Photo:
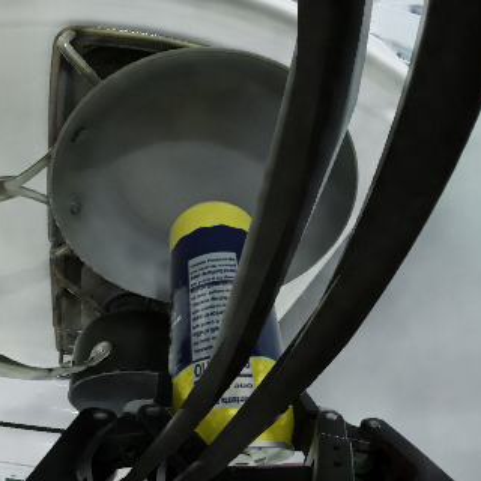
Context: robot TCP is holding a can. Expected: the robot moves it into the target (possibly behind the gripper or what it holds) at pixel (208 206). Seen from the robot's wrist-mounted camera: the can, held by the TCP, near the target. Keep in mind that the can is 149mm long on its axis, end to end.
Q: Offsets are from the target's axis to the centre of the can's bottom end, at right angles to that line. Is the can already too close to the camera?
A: No
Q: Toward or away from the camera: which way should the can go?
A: Toward the camera
